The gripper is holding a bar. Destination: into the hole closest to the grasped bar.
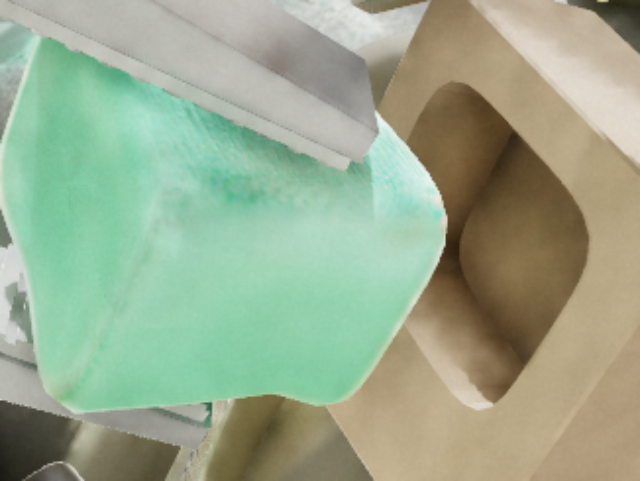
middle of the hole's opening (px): (465, 245)
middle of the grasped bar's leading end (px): (317, 226)
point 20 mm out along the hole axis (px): (371, 237)
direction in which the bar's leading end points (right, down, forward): [0.68, -0.05, 0.73]
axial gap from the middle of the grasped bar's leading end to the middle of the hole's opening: 29 mm
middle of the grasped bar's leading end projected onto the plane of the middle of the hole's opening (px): (459, 239)

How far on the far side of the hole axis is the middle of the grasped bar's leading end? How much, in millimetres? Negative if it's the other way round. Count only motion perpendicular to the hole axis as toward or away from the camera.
1

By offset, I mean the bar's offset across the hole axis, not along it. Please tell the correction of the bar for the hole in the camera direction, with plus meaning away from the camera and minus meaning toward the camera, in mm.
-1 mm

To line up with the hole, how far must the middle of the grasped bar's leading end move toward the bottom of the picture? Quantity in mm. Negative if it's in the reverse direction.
1

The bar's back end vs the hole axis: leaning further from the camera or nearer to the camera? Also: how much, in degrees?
nearer, 5°

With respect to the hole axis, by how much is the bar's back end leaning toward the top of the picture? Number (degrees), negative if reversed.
1
